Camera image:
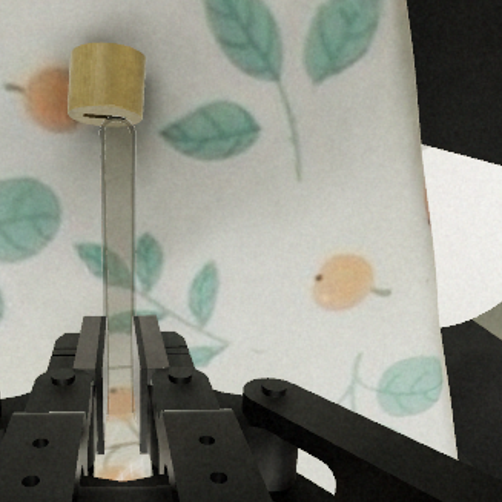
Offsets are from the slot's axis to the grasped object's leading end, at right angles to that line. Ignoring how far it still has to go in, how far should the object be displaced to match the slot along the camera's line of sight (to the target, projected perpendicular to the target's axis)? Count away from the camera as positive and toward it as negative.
+4.3 mm

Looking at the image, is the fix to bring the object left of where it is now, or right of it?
The fix is to bring it left.

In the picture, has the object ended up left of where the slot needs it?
No

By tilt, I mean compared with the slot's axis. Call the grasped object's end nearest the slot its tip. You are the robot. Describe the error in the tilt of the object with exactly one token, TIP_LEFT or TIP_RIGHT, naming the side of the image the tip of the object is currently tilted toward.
TIP_LEFT

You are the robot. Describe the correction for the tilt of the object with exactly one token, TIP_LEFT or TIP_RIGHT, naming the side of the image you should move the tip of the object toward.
TIP_RIGHT
